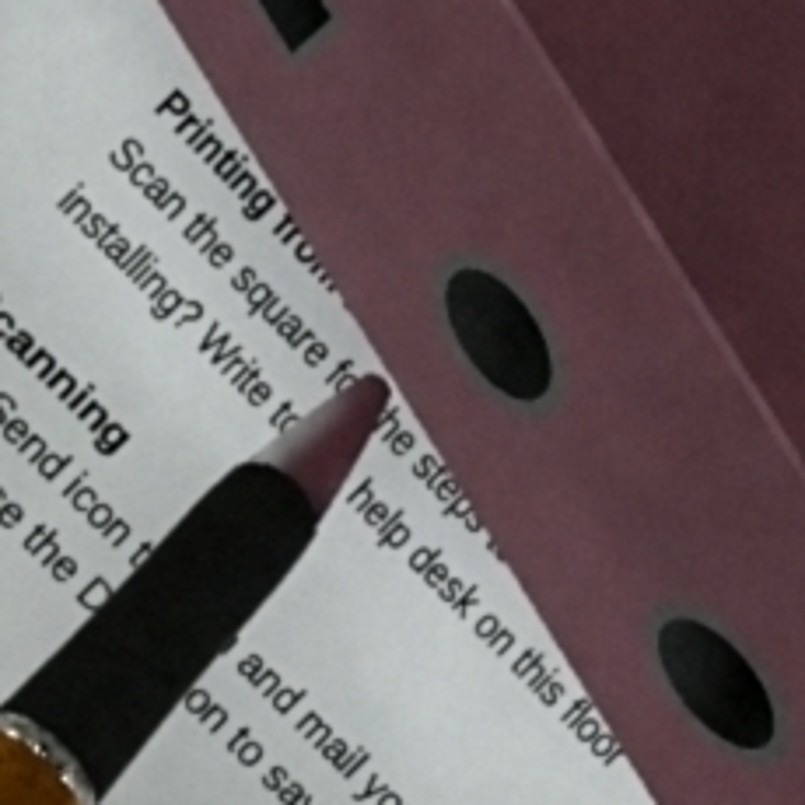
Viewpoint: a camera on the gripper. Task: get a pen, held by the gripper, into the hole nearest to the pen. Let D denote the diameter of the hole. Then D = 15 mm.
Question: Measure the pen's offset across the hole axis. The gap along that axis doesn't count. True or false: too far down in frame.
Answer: False
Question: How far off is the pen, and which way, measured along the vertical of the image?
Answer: 2 mm toward the top
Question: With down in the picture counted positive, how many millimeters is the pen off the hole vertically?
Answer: -2 mm
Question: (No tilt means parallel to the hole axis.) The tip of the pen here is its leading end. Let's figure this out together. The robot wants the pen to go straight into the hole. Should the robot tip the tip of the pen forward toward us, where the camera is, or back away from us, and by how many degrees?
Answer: Forward toward us, 12.6 degrees.
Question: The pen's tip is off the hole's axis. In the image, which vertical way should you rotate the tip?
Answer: Down
